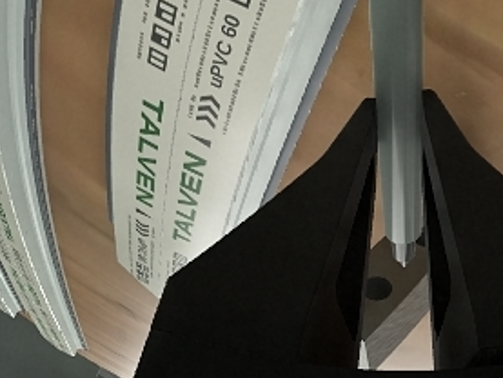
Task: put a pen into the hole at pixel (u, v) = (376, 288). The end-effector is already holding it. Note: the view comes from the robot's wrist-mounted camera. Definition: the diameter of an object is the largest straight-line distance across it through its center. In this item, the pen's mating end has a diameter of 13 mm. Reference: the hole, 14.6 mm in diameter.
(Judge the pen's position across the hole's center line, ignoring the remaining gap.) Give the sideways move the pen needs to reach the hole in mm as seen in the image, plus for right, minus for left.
-12.0 mm

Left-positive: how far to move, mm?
12.0 mm

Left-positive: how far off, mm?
-12.0 mm

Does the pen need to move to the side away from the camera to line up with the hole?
Yes

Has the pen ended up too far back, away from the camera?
No

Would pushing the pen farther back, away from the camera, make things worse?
No
